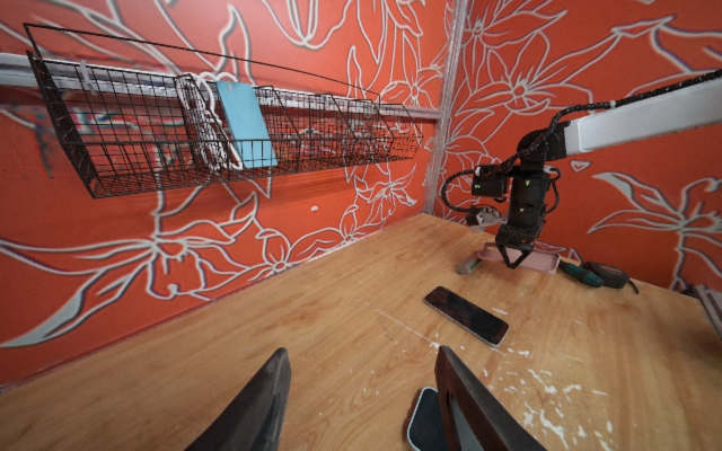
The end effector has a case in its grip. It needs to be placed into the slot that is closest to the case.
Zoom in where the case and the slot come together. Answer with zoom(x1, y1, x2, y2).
zoom(450, 140, 600, 290)
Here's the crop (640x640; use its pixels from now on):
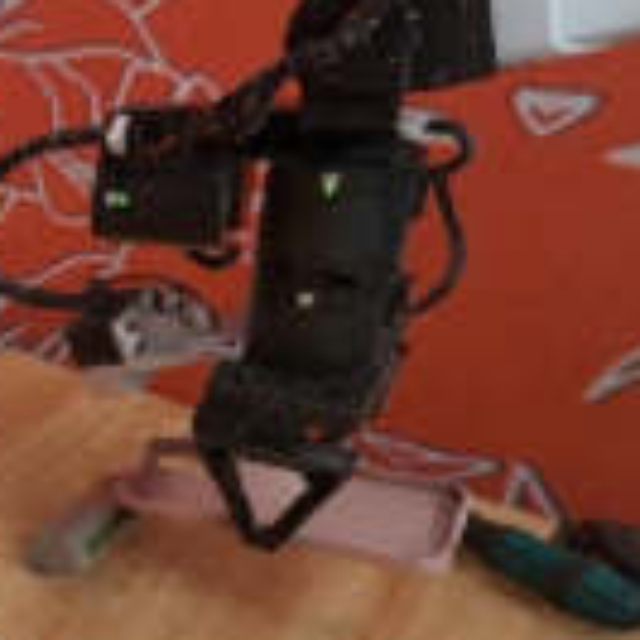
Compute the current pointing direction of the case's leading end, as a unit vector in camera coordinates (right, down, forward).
[-0.67, -0.12, 0.74]
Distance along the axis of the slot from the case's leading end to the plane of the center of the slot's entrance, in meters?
Can't tell exactly from this far: roughly 0.0000 to 0.0360 m. A closer look would settle it.
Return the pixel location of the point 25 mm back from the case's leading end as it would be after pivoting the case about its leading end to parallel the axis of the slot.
(176, 464)
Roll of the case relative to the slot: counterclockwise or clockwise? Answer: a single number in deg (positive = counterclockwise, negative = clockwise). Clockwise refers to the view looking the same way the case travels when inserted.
11
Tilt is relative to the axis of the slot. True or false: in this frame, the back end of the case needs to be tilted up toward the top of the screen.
True
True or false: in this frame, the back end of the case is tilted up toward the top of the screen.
False
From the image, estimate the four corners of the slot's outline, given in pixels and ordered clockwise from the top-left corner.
(82, 541), (131, 496), (136, 513), (88, 559)
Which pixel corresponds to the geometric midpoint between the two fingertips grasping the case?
(279, 504)
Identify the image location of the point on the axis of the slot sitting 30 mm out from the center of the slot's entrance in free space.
(162, 524)
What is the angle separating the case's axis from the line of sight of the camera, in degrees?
72
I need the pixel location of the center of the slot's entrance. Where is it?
(110, 526)
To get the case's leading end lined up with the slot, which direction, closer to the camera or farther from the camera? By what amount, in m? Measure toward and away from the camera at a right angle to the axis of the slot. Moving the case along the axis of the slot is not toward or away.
Can't tell exactly from this view: somewhere between 0.0210 m closer and 0.0050 m farther. A closer look or another angle would help.
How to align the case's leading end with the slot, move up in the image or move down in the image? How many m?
Hard to tell from this view: probably between 0.0310 m down and 0.0440 m down. I'd look again from closer, or from another side.
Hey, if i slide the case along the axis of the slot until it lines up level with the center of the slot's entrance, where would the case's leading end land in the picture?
(110, 470)
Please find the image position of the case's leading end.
(132, 468)
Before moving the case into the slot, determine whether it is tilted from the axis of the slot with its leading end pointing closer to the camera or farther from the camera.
closer
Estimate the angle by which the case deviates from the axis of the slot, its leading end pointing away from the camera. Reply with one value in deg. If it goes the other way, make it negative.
-5
